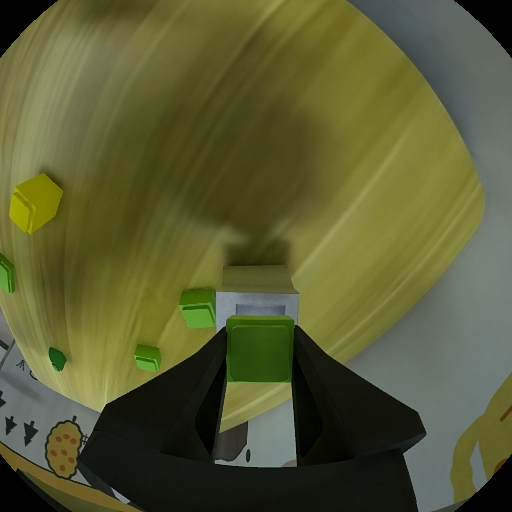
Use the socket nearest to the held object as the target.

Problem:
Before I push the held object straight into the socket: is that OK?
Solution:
No. Tilt the held object's back end 10° further from the camera, pivoting on its leading end. Shift the held object 2 mm further from the camera. Then slide it straight in.
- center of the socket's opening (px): (259,328)
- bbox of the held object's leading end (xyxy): [231, 314, 289, 370]
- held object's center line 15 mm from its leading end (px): (259,350)
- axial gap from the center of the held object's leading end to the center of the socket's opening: 33 mm
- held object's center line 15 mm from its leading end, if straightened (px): (260,355)
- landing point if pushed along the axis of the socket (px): (259,325)
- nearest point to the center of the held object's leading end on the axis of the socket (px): (259,347)
